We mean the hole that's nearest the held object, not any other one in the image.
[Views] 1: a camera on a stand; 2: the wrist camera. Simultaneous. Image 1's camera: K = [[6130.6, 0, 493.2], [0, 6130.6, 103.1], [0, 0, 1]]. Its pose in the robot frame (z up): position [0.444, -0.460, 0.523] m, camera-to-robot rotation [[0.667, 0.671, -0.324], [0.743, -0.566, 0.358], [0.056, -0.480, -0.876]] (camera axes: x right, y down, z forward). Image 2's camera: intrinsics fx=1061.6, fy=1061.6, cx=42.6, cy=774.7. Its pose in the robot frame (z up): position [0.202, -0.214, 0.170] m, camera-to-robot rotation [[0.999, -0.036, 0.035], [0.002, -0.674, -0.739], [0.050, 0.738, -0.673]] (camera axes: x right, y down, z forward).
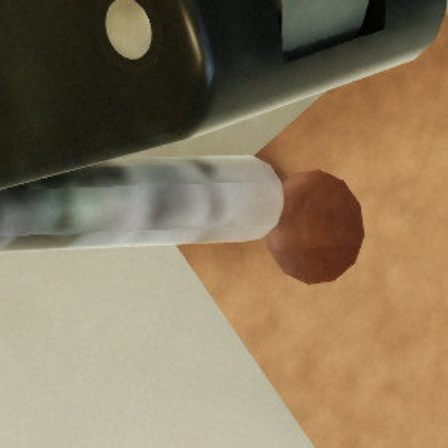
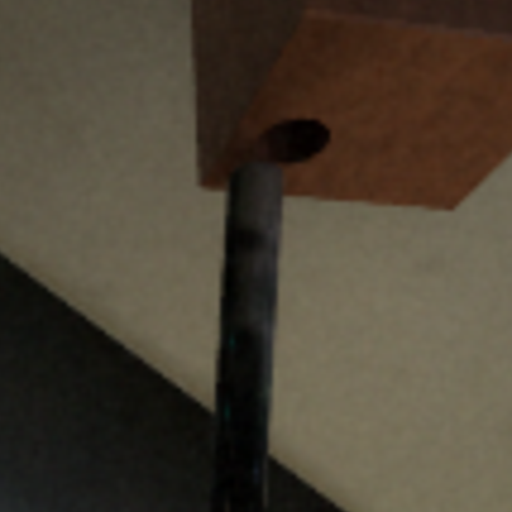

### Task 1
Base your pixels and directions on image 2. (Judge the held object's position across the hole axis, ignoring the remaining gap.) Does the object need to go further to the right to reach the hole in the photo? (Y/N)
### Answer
Y

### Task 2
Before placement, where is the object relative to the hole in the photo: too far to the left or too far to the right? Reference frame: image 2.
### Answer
It's too far to the left.

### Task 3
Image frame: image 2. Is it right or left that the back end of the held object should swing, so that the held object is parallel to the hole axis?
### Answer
Right

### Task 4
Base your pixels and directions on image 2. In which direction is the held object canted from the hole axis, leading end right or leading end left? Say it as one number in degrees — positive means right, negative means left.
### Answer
6

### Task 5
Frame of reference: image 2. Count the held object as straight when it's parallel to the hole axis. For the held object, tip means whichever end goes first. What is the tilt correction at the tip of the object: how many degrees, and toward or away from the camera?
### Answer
3° away from the camera

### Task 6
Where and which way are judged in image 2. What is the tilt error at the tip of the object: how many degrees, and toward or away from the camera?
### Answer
3° toward the camera
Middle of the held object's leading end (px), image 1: (254, 198)
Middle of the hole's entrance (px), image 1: (314, 227)
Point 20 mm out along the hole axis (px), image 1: (214, 231)
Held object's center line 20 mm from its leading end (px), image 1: (132, 203)
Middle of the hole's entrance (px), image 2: (292, 142)
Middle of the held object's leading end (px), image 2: (256, 171)
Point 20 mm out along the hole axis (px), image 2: (298, 275)
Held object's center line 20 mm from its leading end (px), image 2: (249, 308)
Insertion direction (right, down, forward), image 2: [-0.04, -1.00, 0.03]
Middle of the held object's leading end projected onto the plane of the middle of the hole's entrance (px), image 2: (255, 147)
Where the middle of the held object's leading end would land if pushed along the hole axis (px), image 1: (272, 197)
